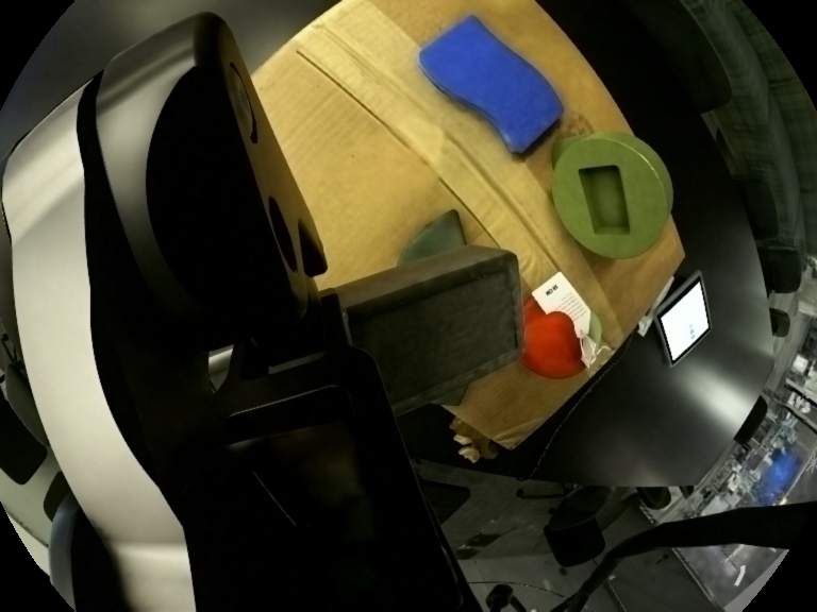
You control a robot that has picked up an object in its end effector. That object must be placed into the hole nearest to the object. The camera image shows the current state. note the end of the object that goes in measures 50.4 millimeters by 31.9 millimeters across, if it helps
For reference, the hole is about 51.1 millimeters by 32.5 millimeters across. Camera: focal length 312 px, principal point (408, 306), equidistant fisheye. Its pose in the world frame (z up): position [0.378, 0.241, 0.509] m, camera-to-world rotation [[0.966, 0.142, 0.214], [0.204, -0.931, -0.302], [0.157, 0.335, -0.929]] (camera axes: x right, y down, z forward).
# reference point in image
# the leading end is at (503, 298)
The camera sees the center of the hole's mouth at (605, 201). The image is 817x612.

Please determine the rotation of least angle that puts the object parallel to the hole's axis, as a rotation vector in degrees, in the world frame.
[-3, 12, 11]
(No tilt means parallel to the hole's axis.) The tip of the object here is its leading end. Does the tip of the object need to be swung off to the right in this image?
No.
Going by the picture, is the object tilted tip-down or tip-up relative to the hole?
tip-down
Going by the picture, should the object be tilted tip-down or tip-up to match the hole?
tip-up
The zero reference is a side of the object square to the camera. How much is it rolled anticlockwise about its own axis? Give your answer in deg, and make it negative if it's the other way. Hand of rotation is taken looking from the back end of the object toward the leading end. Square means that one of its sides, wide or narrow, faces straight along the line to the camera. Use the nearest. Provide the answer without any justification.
-27
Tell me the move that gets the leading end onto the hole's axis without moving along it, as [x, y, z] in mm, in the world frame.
[0.0, 1.5, 2.0]
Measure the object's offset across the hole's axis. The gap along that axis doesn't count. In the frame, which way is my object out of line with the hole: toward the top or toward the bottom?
bottom
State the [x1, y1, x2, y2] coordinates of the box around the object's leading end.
[476, 244, 529, 354]
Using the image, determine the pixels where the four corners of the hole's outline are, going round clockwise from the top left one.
(577, 169), (618, 164), (632, 235), (593, 234)
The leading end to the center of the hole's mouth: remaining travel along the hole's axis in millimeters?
124 mm
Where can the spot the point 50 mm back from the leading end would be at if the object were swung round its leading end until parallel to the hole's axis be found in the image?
(422, 368)
